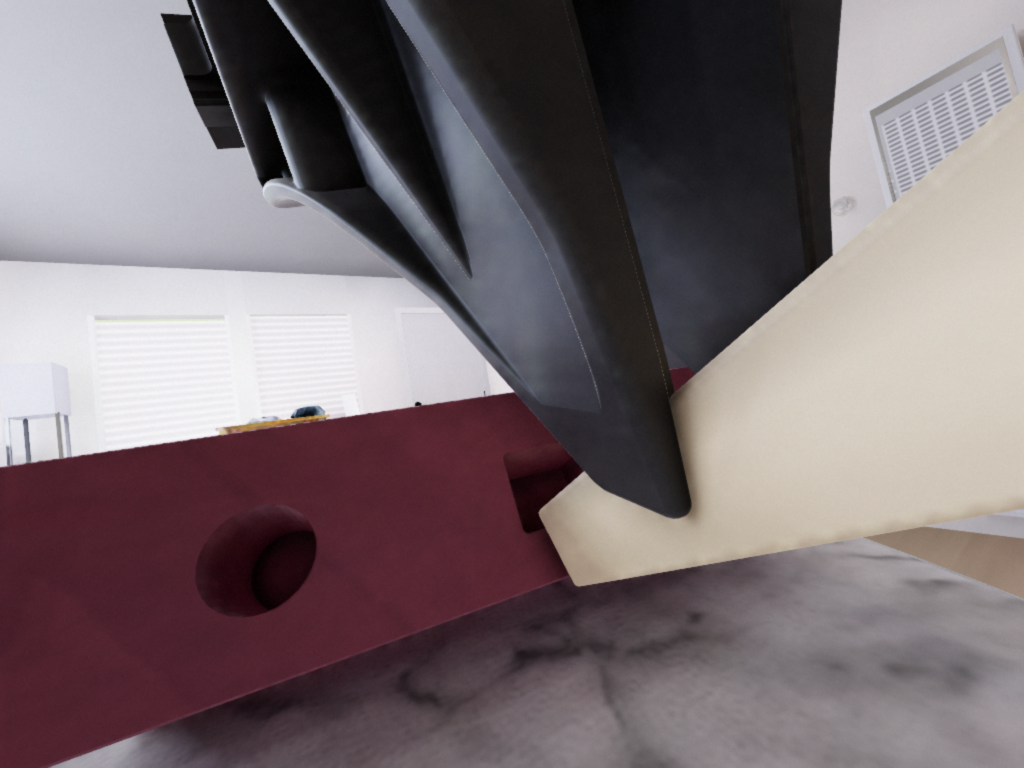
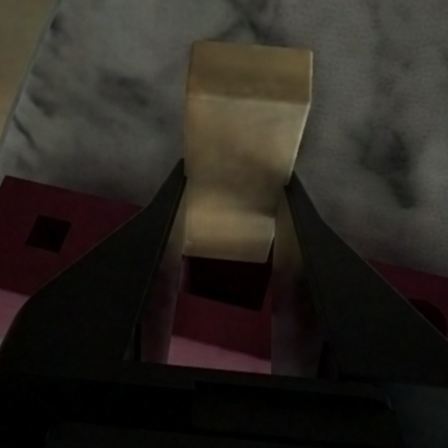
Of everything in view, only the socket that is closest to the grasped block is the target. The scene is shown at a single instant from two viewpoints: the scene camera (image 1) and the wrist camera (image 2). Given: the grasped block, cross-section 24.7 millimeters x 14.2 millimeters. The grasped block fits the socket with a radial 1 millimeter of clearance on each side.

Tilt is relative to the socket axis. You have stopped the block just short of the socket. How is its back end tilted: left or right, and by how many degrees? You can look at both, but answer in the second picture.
Right, 2.9°

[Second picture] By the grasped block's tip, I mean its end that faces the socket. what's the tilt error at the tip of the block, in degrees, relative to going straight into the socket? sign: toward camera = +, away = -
-3.4°

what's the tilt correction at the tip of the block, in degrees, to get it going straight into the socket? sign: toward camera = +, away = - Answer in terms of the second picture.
+3.4°

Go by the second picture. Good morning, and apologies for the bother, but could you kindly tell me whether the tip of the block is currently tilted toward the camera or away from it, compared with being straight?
Away

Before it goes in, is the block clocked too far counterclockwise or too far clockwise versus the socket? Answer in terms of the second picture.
counterclockwise

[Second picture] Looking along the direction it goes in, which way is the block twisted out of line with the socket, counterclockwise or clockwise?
It's twisted 10.5° counterclockwise out of line.

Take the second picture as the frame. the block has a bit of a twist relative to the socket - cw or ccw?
ccw

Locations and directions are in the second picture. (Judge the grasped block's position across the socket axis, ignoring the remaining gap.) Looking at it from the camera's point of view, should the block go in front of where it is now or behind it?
front
